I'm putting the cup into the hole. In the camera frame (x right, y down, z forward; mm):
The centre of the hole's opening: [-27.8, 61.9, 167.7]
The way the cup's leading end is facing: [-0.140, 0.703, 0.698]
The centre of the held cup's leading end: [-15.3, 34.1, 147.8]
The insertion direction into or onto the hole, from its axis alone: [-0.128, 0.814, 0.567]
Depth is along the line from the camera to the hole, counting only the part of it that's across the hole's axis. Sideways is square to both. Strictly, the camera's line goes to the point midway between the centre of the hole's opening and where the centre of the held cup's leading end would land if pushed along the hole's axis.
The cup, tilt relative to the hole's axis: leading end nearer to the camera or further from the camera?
further
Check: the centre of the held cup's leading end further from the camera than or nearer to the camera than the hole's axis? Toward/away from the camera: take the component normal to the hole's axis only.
nearer
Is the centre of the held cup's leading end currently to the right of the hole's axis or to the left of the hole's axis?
right
